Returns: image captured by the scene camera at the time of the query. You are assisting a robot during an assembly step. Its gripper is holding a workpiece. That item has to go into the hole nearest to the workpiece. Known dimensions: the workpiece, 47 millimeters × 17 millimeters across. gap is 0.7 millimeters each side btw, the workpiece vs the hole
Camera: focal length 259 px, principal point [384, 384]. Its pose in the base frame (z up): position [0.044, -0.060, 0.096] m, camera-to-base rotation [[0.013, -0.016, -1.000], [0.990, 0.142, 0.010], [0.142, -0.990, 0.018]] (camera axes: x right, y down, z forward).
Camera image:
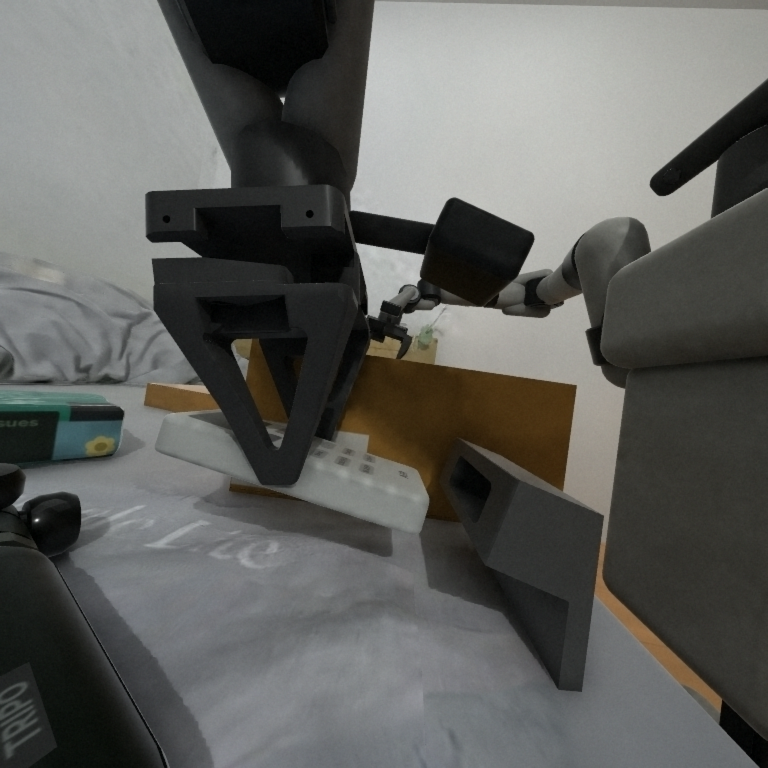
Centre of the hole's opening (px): [466, 483]
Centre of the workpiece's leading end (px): [420, 498]
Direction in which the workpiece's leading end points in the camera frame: [0.95, 0.30, -0.02]
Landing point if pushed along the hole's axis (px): [454, 512]
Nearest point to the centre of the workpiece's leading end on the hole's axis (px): [432, 469]
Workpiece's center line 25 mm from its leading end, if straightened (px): [373, 478]
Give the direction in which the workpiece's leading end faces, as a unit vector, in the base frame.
[0.03, 0.99, -0.16]
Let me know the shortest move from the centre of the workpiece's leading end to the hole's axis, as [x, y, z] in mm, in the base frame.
[-0.1, 3.9, 14.9]
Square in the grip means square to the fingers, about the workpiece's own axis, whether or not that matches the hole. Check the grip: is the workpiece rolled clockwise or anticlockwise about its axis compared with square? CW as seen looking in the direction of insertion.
Anticlockwise
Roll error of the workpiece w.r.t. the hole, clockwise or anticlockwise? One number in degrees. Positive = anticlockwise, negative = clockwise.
1
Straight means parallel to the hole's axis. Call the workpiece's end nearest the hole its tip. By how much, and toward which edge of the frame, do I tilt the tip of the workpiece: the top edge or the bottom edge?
5° toward the bottom edge
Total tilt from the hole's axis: 5°
